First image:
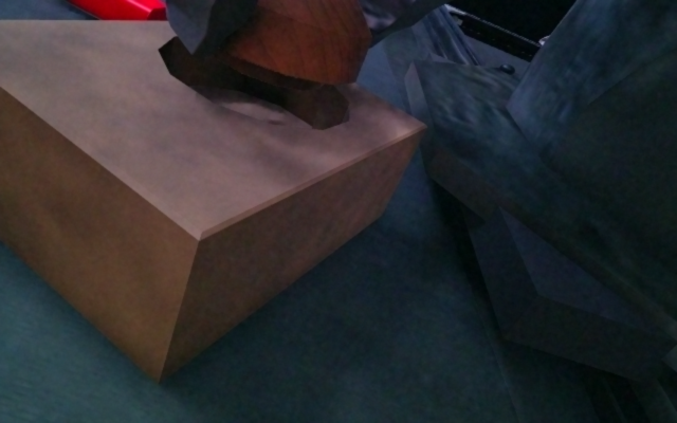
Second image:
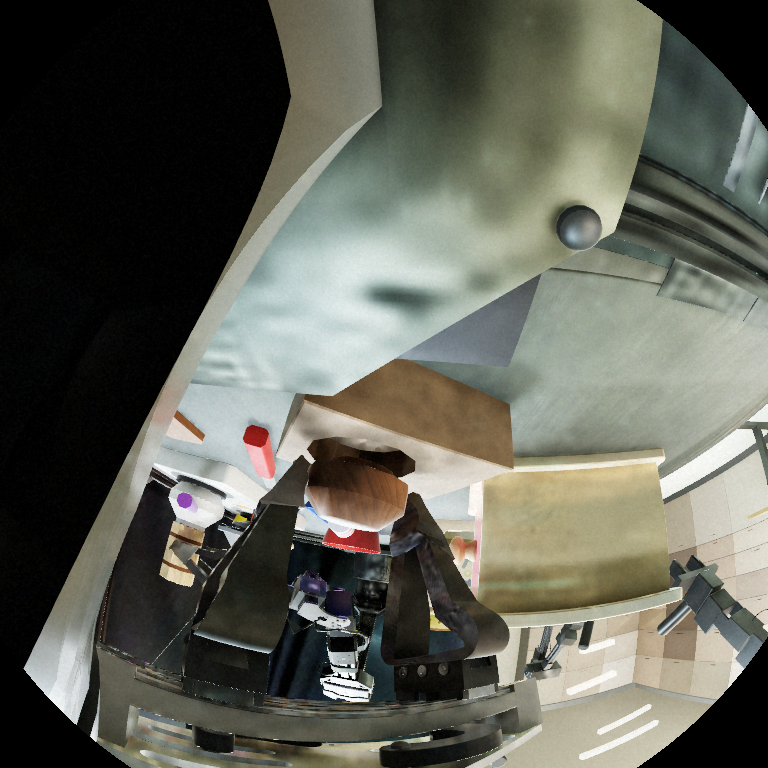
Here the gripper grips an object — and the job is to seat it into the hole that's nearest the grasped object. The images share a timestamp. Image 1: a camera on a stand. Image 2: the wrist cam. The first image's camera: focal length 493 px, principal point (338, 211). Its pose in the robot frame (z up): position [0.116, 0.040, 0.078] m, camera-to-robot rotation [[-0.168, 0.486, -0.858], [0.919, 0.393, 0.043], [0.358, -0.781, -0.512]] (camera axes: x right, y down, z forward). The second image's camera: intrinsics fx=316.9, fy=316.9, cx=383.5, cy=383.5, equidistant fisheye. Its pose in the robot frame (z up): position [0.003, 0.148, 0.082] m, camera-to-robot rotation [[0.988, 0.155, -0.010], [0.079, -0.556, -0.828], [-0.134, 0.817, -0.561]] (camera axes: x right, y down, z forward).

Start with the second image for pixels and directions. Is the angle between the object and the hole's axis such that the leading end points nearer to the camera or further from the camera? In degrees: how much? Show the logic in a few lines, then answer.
If it were straight, the object would be seen about 72° from end-on
It's seen about 73° from end-on
Its tail end leans 73 - 72 = 1° further from the camera, so its leading end points nearer to the camera
Answer: 1 degree nearer
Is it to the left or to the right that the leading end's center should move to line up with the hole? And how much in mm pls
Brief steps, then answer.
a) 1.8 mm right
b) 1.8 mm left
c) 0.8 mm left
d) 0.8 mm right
Leading end at (361, 469), hole at (361, 461)
Gap along the axis ≈ 3.8 mm
Pushed straight in, it lands at (363, 461)
Its miss has a component of 1.9 px to the right
Scale that way ≈ 2.26 px/mm
Offset = 1.9 / 2.26 = 0.8 mm
Answer: c
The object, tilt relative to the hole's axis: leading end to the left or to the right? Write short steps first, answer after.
Leading end at (361, 469)
20 mm back along its center line: (350, 512)
If it were straight, that would be at (354, 513)
The difference has a component of 3.2 px to the left
At about 2.41 px/mm, that's 3.2 / 2.41 = 1.3 mm
Its tail end leans asin(1.3 / 20) = 4° that way, so its leading end points to the right
Answer: Right
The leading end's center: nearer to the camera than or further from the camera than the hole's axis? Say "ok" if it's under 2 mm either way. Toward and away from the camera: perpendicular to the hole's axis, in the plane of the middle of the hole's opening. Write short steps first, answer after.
The second image: leading end at (361, 469), hole at (361, 461)
The first image: leading end at (265, 65), hole at (261, 78)
Let g be the gap along the axis, d the offset away from the second image's camera, and s the offset to the right in the second image
s ≈ 0.8 mm
In the second image it looks 3.4 mm out along the axis: 0.94 g + 0.34 d = 3.4
In the first image it looks 0.2 mm across the axis (right is positive): -0.97 d - 0.25 s = 0.2
Solving: g = 3.8 mm, d = -0.4 mm
Answer: ok
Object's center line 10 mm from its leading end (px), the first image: (277, 25)
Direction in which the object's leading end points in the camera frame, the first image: [-0.35, 0.82, 0.45]
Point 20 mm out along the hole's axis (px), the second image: (353, 504)
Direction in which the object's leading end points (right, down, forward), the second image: [0.20, -0.81, 0.55]
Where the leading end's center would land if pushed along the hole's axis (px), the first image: (261, 79)
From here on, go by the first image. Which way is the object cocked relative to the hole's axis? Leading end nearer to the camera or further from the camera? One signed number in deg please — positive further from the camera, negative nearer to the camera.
-4
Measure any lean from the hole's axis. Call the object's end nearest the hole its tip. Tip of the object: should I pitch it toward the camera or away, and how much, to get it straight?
Away, 4°
